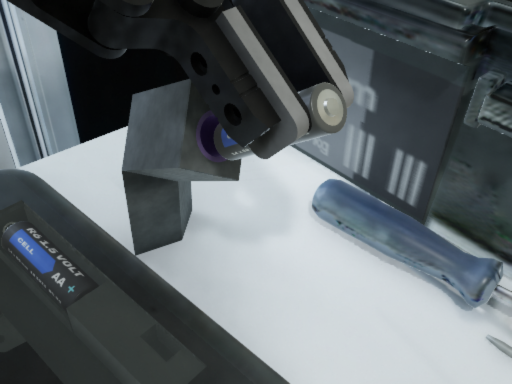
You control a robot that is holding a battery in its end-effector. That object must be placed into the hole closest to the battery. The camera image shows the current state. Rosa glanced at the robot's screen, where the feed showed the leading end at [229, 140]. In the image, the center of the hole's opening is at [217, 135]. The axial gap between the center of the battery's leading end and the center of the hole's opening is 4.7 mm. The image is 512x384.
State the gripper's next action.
Tilt the battery's rear end 7 deg down in the image and 3 deg away from the camera, pivoting on its leading end. Move the battery 2 mm up in the image and 1 mm towards the camera. Then slide it straight in.
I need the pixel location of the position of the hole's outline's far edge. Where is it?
[234, 134]
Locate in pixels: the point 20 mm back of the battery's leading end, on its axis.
[265, 128]
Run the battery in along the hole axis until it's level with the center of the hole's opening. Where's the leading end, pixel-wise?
[221, 141]
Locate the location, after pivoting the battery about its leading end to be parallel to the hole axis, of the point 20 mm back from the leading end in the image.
[269, 136]
